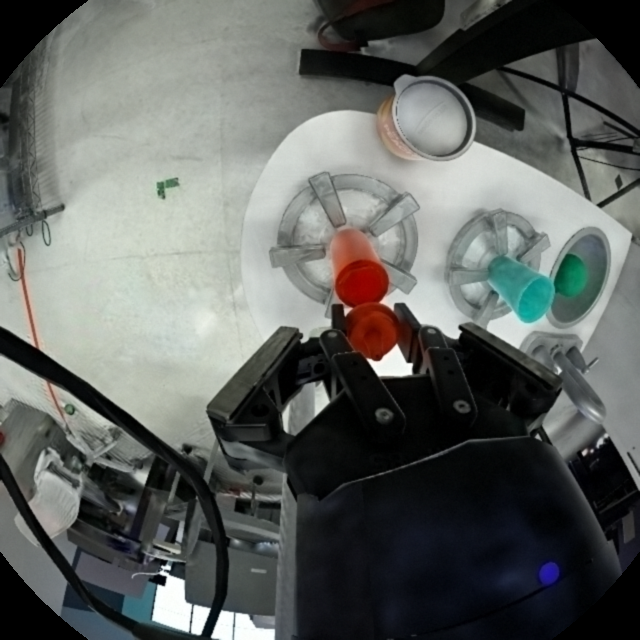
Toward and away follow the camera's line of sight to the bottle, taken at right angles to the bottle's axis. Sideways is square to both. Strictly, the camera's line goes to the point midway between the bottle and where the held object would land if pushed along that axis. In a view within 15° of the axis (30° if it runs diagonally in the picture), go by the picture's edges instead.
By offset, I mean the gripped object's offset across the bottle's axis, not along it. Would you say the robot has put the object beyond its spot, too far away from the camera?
Yes
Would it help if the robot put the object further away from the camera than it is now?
No
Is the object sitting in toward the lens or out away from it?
out
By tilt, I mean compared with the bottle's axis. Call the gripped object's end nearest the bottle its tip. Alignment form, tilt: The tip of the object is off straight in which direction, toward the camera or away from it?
The tip is off straight by 9° away from the camera.
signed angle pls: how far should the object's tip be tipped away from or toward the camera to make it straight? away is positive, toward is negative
-9°
